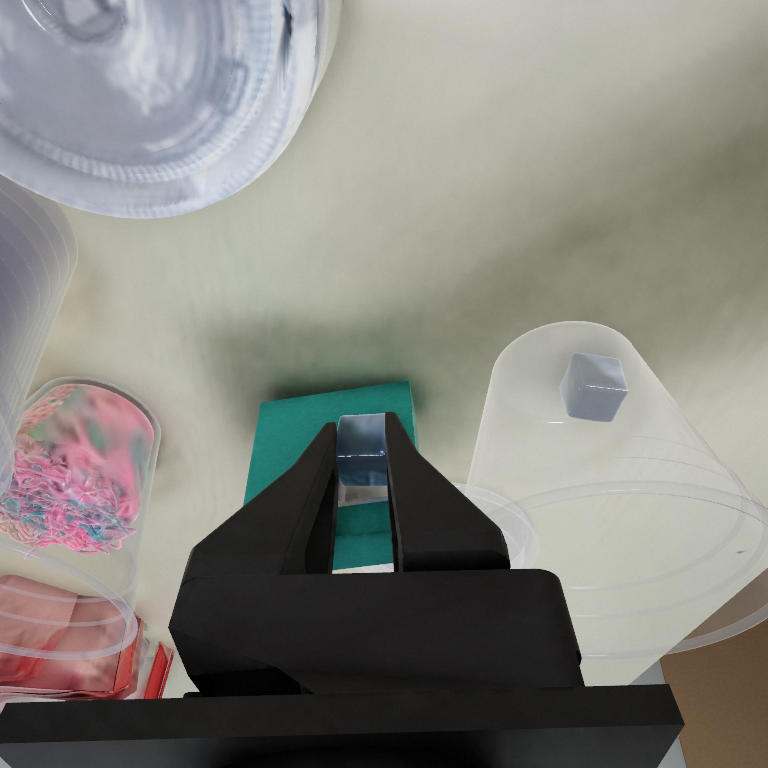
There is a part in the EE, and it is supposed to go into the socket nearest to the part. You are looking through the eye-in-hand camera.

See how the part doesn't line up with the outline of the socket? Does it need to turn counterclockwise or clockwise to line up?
counterclockwise
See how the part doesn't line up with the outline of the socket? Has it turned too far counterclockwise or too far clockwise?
clockwise
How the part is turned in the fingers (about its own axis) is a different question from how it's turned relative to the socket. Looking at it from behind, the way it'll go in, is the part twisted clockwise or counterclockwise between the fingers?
clockwise
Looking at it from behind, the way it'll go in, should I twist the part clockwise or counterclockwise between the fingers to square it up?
counterclockwise
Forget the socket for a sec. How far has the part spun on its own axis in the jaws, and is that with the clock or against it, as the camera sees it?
6 degrees with the clock
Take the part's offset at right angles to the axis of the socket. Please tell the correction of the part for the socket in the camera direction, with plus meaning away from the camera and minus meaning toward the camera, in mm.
+2.0 mm
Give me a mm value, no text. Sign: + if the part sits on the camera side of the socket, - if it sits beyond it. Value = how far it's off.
2.0
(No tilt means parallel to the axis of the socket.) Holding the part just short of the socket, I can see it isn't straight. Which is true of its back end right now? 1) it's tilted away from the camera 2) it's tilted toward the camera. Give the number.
2
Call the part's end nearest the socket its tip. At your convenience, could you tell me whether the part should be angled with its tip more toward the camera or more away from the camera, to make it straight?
Toward
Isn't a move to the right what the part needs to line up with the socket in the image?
No
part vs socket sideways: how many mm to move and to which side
2.1 mm, left
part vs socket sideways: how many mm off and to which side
2.1 mm, right
